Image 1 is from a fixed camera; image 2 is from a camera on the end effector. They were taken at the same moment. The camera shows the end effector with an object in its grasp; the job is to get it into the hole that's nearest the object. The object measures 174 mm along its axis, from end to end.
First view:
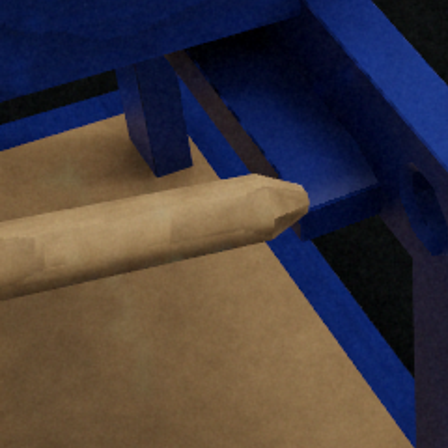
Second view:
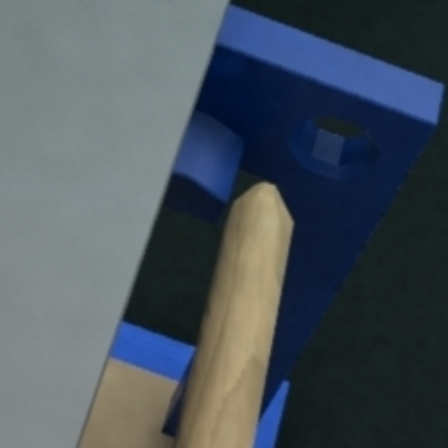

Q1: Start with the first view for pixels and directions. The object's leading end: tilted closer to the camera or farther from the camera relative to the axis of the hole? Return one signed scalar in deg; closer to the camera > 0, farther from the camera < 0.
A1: -10
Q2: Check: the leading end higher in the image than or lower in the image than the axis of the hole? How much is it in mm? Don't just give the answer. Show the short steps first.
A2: Leading end at (303, 199), hole at (423, 209)
Gap along the axis ≈ 12.1 mm
Pushed straight in, it lands at (393, 165)
Its miss has a component of 51.7 px up in the image
Scale that way ≈ 8.13 px/mm
Offset = 51.7 / 8.13 = 6.4 mm
So: Higher, 6.4 mm
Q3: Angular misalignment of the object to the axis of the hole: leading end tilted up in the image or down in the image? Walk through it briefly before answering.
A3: Leading end at (303, 199)
20 mm back along its center line: (140, 233)
If it were straight, that would be at (141, 259)
The difference has a component of 24.0 px up in the image
At about 9.0 px/mm, that's 24.0 / 9.0 = 2.7 mm
Its tail end leans asin(2.7 / 20) = 8° that way, so its leading end points down in the image
So: Down
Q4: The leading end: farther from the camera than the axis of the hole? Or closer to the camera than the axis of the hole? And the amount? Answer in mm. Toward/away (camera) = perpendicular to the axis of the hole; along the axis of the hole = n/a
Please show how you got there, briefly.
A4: The first view: leading end at (303, 199), hole at (423, 209)
The second view: leading end at (265, 191), hole at (333, 147)
Let g be the gap along the axis, d the offset away from the first view's camera, and s the offset downward in the first view
s ≈ -6.4 mm
In the first view it looks 12.8 mm out along the axis: 0.94 g + 0.34 d + 0.01 s = 12.8
In the second view it looks -7.2 mm across the axis (right is positive): -0.79 d + 0.62 s = -7.2
Solving: g = 12.2 mm, d = 4.1 mm
So: Farther, 4.1 mm
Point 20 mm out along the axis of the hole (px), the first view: (271, 269)
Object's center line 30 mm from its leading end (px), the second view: (231, 357)
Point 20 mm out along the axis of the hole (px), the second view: (304, 265)
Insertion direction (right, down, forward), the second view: [0.21, -0.66, 0.72]
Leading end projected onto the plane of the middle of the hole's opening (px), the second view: (284, 123)
